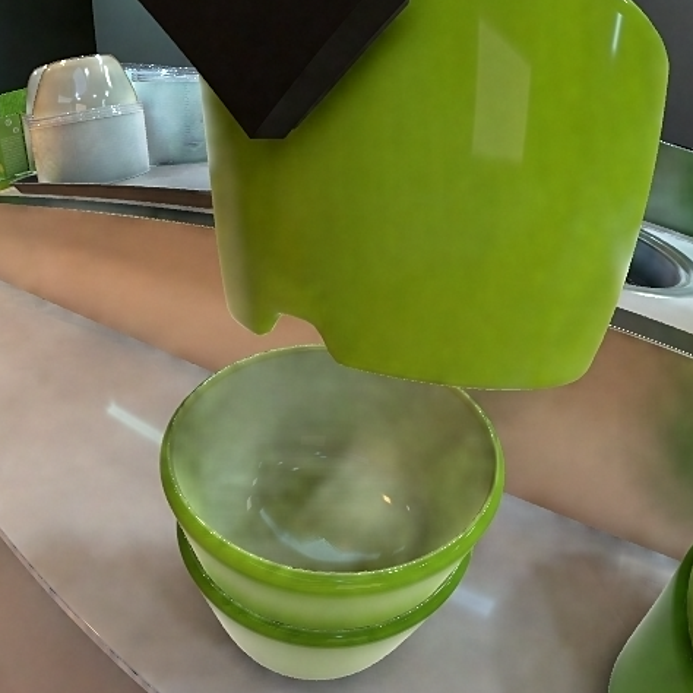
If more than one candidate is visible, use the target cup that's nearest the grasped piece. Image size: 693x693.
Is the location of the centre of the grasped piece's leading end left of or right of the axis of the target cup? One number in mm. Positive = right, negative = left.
17.5
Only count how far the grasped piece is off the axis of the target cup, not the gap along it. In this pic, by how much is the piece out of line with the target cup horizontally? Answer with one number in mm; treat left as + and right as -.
-17.5 mm
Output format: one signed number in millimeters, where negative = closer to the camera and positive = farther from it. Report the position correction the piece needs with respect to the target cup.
5.9
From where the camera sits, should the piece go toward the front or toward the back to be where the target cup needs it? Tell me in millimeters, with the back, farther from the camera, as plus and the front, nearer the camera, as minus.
+5.9 mm
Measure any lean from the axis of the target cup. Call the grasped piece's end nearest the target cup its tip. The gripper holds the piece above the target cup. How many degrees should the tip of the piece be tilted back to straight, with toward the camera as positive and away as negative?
-14°
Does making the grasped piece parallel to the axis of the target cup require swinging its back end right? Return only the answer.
No
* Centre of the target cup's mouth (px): (335, 430)
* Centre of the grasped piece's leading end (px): (410, 319)
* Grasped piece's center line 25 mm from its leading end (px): (423, 218)
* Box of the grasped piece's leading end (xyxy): [226, 284, 588, 393]
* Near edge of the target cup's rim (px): (302, 569)
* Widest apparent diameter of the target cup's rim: 325 px
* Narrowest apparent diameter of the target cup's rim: 224 px
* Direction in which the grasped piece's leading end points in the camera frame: [-0.05, 0.94, 0.34]
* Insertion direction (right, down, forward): [0.07, 0.84, 0.54]
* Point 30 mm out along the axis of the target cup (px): (341, 347)
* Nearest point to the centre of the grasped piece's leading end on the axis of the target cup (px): (343, 303)
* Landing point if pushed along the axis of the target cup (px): (389, 449)
